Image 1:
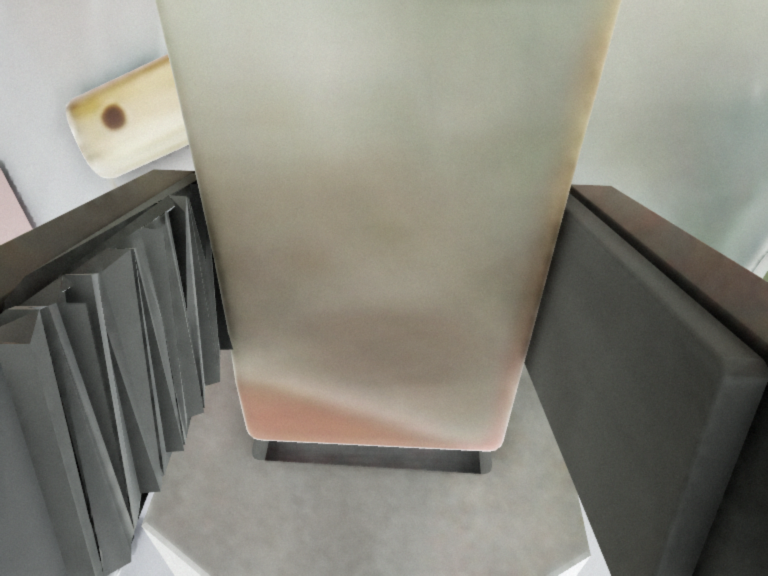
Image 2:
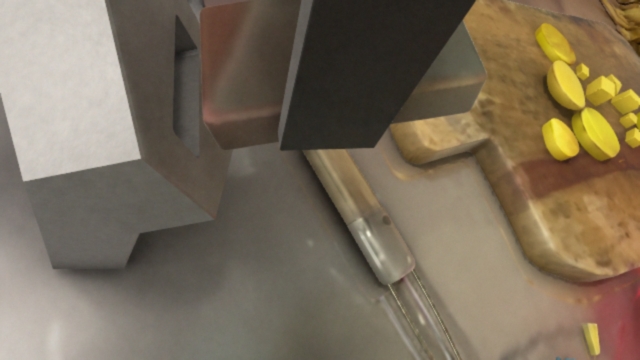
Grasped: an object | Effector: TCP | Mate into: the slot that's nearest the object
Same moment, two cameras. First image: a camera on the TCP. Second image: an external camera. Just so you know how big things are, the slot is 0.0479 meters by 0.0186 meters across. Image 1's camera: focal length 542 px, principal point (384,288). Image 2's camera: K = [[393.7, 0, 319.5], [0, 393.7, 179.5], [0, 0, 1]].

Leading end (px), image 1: (374,411)
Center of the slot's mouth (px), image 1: (373,425)
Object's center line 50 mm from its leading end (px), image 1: (378,180)
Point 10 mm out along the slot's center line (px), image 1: (373,397)
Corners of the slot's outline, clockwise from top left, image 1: (268,382), (485,395), (493,474), (248,459)
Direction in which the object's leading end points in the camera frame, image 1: [-0.02, 0.78, 0.63]
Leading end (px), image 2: (207,78)
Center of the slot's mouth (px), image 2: (187,84)
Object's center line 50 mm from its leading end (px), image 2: (358,54)
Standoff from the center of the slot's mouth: 7.7 mm
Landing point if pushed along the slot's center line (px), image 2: (185,82)
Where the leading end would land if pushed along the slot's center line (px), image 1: (374,432)
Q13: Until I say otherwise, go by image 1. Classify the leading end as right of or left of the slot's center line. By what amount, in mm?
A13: Right, 0.3 mm
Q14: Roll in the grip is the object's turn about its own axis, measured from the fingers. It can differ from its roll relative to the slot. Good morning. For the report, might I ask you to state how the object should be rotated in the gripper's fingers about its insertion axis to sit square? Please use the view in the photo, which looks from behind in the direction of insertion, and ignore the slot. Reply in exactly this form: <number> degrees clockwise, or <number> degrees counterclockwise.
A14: 2 degrees counterclockwise
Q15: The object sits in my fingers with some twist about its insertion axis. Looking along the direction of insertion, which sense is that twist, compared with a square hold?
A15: Clockwise
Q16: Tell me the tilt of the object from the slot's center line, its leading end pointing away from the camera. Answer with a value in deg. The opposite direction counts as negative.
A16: -4
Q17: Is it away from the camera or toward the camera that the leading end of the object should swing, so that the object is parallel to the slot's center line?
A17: Away
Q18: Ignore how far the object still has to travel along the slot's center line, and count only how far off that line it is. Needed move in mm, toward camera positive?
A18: -1.6 mm
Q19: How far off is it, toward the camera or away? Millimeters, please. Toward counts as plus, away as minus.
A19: +1.6 mm
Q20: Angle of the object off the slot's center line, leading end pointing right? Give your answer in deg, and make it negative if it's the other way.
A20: 0
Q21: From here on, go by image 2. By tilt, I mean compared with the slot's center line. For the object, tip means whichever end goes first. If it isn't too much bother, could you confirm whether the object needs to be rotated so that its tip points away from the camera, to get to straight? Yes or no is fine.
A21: Yes
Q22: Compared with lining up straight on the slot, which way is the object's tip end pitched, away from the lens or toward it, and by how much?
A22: Toward the lens, 3°
